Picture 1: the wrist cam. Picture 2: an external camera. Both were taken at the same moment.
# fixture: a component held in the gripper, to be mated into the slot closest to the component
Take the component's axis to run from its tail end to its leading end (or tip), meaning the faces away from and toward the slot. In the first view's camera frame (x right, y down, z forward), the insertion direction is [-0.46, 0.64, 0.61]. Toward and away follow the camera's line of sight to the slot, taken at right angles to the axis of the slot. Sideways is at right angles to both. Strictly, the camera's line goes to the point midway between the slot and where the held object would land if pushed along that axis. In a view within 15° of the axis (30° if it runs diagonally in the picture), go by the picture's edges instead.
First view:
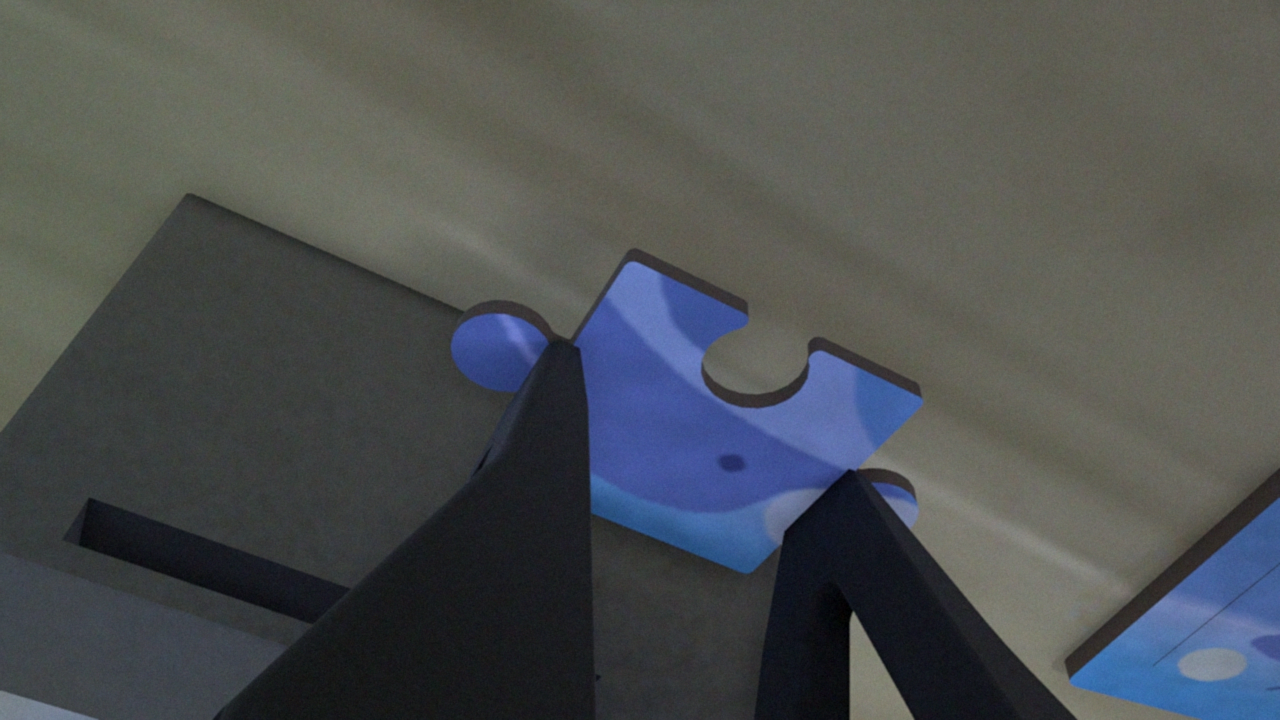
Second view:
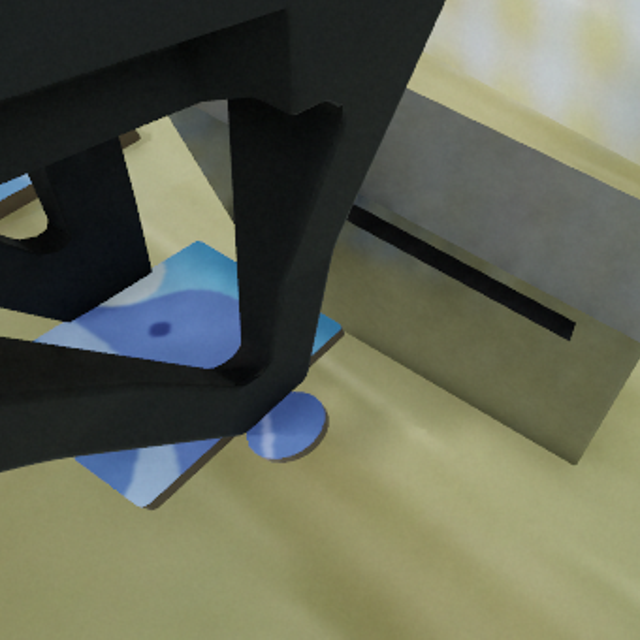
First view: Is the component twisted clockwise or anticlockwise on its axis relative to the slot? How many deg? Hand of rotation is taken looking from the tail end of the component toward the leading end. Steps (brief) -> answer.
Across its leading end, its midline runs from (491, 465) to (748, 567)
Matched to the slot, that would run from (491, 464) to (748, 568)
So it's rolled about 0°
Answer: 0 degrees

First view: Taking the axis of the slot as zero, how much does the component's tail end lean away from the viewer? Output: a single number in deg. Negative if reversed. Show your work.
If it were straight, the component would be seen about 45° from end-on
It's seen about 46° from end-on
Its tail end leans 46 - 45 = 1° away from the viewer, so its leading end points toward the viewer
Answer: 1

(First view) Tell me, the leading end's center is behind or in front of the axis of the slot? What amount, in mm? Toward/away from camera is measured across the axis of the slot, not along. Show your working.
The first view: leading end at (624, 518), slot at (354, 614)
The second view: leading end at (271, 285), slot at (415, 247)
Let g be the gap along the axis, d the offset away from the first view's camera, and s the offset to the right in the first view
s ≈ 21.5 mm
In the first view it looks 27.2 mm out along the axis: 0.53 g + 0.84 d - 0.13 s = 27.2
In the second view it looks 26.8 mm out along the axis: 0.88 g + 0.46 d + 0.12 s = 26.8
Solving: g = 13.2 mm, d = 27.4 mm
Answer: behind, 27.4 mm

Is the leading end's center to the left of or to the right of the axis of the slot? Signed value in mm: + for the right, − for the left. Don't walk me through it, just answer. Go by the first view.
21.5
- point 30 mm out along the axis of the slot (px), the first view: (435, 475)
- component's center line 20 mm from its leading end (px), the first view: (698, 429)
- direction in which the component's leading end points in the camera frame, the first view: [-0.47, 0.65, 0.60]
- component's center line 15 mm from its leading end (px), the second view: (203, 335)
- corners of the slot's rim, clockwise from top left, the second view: (268, 158), (575, 322), (570, 341), (280, 184)
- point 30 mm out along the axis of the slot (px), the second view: (279, 369)
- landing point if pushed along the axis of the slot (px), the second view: (321, 247)
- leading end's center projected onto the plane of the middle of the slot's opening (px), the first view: (583, 568)
